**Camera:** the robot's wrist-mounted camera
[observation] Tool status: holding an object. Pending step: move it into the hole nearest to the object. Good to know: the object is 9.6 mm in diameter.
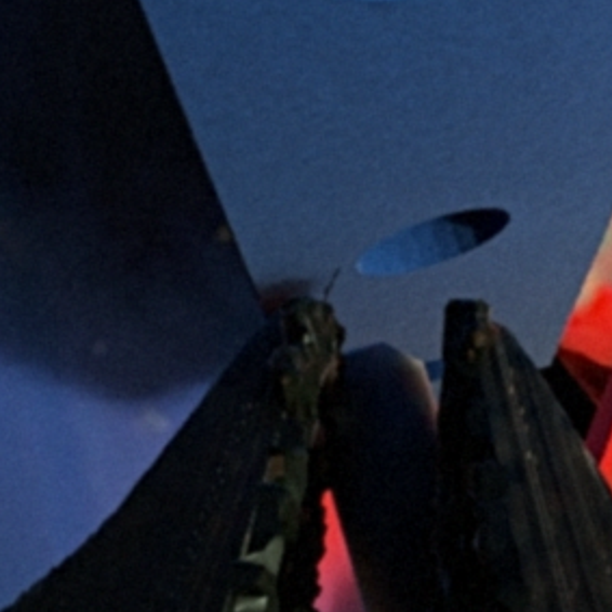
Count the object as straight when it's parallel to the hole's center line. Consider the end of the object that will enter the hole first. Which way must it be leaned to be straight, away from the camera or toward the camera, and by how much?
Away from the camera, 17°

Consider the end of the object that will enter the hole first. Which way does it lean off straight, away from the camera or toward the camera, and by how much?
Toward the camera, 17°

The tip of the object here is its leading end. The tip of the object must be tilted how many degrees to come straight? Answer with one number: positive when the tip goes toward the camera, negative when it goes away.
-17°

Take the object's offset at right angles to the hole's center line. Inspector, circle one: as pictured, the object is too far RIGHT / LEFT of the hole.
Left

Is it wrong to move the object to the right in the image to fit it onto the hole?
No

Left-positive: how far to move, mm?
-8.6 mm
